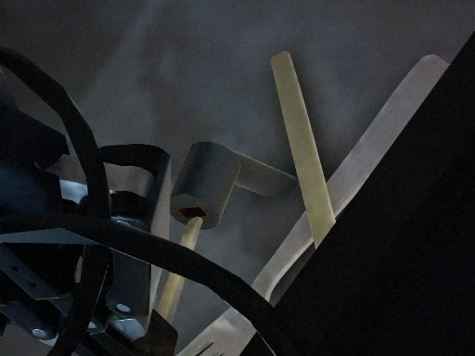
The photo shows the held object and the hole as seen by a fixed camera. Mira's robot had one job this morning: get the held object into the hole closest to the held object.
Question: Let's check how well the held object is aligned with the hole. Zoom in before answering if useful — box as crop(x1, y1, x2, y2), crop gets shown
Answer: crop(140, 180, 240, 280)
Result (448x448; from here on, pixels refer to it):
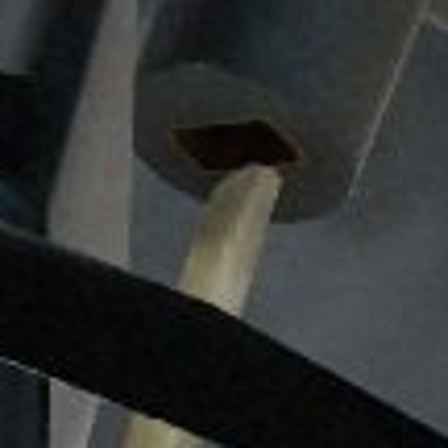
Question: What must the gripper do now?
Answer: Tilt the held object's tail end 3° left and 3° farther from the camera, pivoting on its leading end. Twist it 18° clockwise, as seen from its tail end. Shift the held object 2.1 mm left and 2.2 mm farther from the camera. Then guide it straight in.
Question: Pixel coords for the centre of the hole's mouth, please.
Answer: [235, 146]
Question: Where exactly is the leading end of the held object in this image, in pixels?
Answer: [249, 176]
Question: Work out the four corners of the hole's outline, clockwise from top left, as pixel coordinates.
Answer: [167, 130], [269, 119], [304, 162], [201, 172]
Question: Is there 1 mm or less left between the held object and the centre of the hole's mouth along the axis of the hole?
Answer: No
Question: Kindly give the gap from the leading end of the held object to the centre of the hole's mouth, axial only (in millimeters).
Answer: 3.6 mm
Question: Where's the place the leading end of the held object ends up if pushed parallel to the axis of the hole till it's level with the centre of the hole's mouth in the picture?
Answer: [263, 142]
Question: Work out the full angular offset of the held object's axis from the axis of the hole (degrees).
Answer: 4°
